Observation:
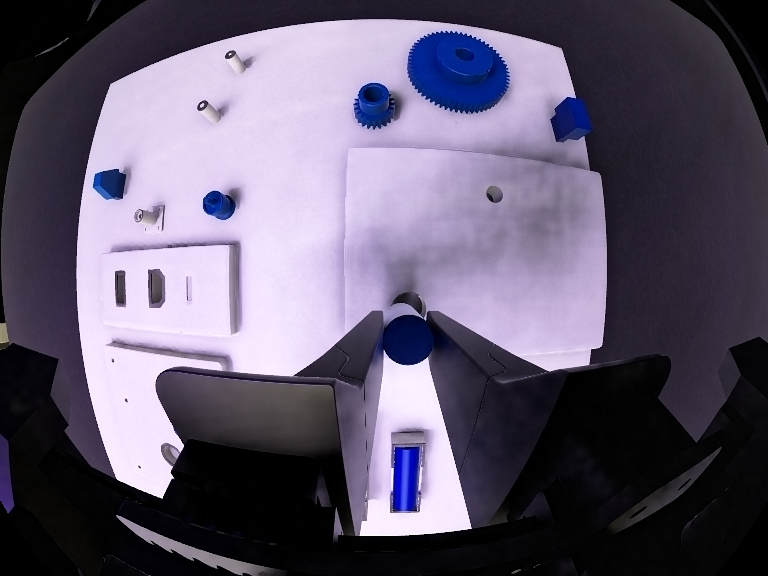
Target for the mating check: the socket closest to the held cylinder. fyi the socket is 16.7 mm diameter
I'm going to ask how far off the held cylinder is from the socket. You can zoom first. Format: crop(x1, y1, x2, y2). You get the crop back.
crop(360, 270, 460, 370)
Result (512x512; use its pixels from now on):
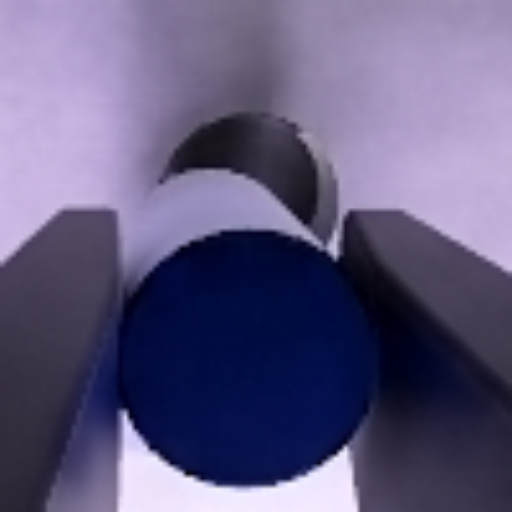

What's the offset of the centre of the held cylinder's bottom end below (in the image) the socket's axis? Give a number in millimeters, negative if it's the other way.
4.4

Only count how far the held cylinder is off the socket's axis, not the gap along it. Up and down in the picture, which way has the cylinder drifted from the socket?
Down

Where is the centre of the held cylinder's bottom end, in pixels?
[209, 256]

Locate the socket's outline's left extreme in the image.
[158, 204]

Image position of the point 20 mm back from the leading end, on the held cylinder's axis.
[222, 289]

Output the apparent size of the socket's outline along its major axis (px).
181

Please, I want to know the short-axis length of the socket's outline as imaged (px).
175

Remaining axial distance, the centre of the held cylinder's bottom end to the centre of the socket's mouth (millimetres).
Can't tell exactly from nearly end-on: about 0 to 12 mm. A look from the side would settle it.

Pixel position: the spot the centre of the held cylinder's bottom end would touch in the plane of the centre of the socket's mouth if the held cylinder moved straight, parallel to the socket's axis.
[207, 251]

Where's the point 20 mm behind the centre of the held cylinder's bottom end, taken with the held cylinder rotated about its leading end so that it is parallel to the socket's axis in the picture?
[225, 294]

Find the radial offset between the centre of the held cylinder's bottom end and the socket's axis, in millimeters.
5.9
